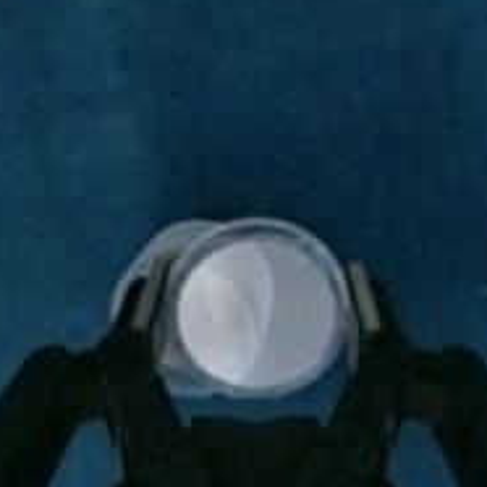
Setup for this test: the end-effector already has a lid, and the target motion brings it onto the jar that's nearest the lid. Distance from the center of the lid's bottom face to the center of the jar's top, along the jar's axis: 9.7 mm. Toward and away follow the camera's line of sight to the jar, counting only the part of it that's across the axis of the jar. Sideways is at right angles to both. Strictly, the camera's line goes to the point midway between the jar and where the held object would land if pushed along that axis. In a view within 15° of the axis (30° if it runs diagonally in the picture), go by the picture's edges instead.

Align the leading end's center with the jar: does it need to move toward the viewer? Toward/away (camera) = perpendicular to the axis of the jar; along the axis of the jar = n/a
No
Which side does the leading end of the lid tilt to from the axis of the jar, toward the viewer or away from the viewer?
Away
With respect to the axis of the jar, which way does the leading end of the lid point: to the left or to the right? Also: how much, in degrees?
Left, 7.4°
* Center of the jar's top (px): (182, 333)
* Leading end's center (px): (256, 304)
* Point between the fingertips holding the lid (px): (256, 286)
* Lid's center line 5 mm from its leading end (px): (256, 312)
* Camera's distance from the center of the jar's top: 23.4 cm
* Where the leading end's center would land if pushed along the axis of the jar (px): (261, 288)
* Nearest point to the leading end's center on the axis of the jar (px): (174, 350)
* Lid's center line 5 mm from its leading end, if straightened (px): (254, 312)
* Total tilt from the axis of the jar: 10.2°
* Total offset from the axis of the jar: 36.5 mm
